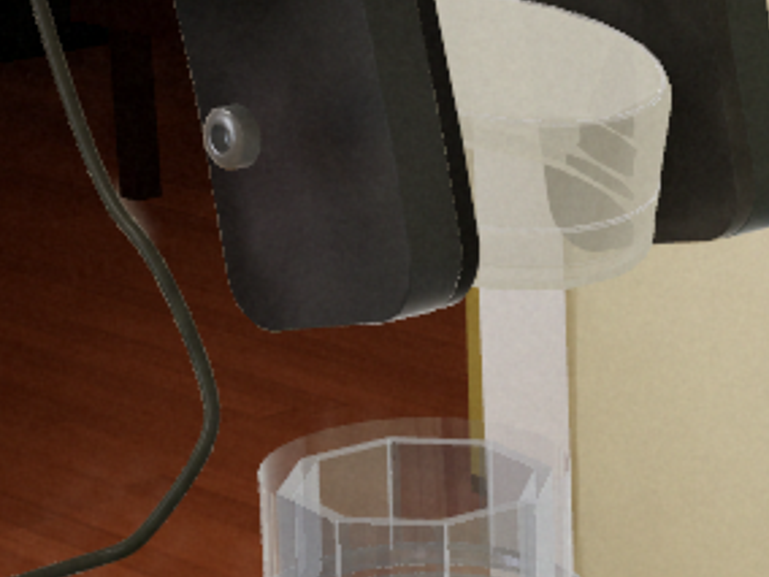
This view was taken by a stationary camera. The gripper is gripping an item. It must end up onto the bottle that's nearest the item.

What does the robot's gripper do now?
Swing the item's top 9 deg left and 10 deg to the far side, pivoting on its lower end. Shift the item 5.6 mm left and 1.9 mm to the near side. Then guide it straight on.
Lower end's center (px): (478,211)
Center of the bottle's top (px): (415,480)
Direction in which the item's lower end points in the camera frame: [-0.16, 0.88, 0.44]
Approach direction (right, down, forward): [0.01, 0.95, 0.30]
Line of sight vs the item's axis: 66 deg
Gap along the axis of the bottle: 21.3 mm
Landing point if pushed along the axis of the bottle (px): (484,469)
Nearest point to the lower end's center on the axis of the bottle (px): (406,220)
